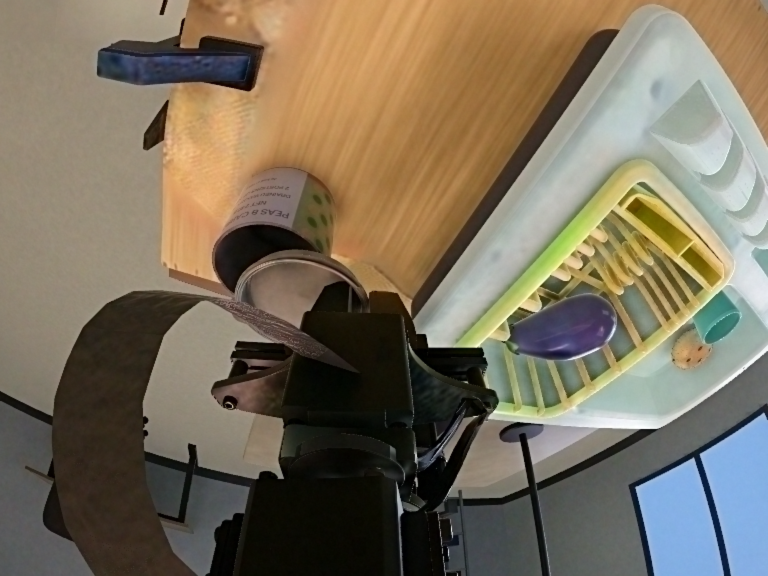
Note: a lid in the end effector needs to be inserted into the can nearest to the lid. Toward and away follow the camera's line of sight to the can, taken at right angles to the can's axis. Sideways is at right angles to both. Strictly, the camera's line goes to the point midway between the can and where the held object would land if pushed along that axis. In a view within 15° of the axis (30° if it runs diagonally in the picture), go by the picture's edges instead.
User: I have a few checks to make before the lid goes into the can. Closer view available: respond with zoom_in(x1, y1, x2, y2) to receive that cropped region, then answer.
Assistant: zoom_in(120, 100, 490, 470)
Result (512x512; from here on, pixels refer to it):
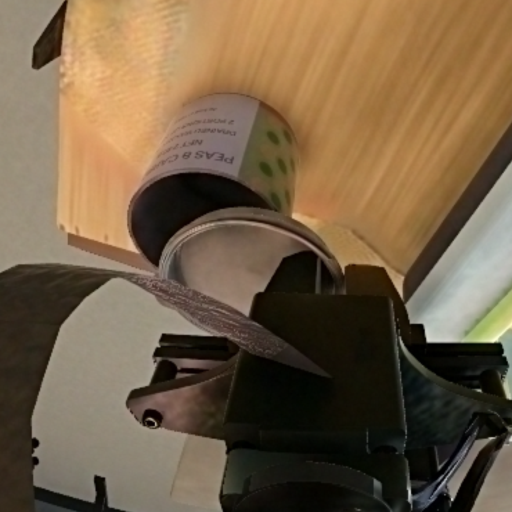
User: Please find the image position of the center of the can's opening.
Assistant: (205, 236)
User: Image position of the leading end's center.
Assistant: (253, 270)
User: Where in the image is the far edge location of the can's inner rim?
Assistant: (197, 286)
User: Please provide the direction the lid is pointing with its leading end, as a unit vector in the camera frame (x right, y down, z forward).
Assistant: [-0.02, -0.70, 0.71]
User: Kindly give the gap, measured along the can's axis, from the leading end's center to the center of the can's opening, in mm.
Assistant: 14.6 mm
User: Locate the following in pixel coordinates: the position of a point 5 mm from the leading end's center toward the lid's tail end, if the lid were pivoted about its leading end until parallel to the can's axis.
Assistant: (251, 281)
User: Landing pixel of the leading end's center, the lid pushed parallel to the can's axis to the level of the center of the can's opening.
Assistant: (258, 242)
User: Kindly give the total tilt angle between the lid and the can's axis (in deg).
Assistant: 0.9°
